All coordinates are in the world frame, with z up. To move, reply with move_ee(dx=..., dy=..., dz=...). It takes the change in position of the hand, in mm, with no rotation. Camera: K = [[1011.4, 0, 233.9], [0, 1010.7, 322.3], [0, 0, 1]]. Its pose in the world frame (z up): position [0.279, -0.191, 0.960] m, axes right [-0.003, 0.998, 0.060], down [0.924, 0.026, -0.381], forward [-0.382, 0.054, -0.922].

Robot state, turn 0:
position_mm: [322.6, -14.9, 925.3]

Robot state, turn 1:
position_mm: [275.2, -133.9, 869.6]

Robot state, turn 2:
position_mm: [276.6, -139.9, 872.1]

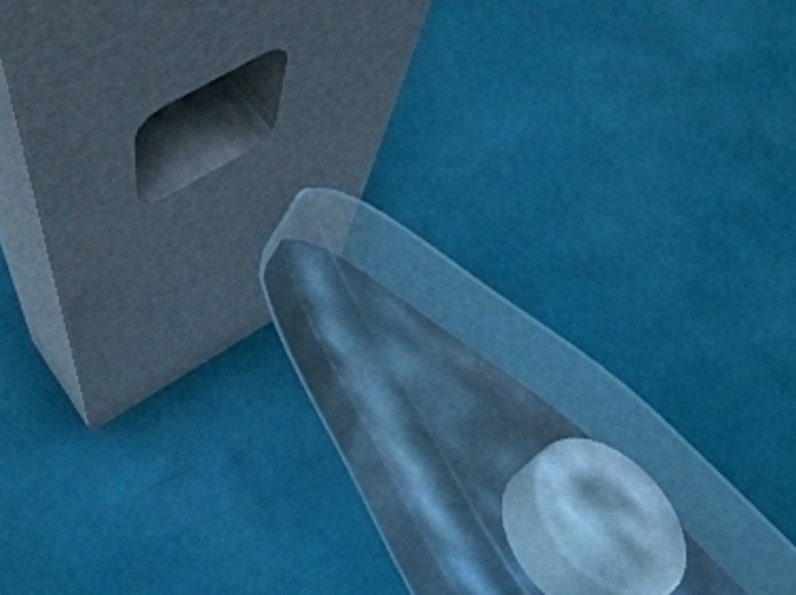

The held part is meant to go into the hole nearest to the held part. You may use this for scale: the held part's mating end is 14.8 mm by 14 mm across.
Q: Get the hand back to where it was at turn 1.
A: move_ee(dx=-1.4, dy=6.0, dz=-2.5)
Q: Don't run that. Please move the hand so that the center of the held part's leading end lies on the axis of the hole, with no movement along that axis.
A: move_ee(dx=0.1, dy=-0.1, dz=-0.3)
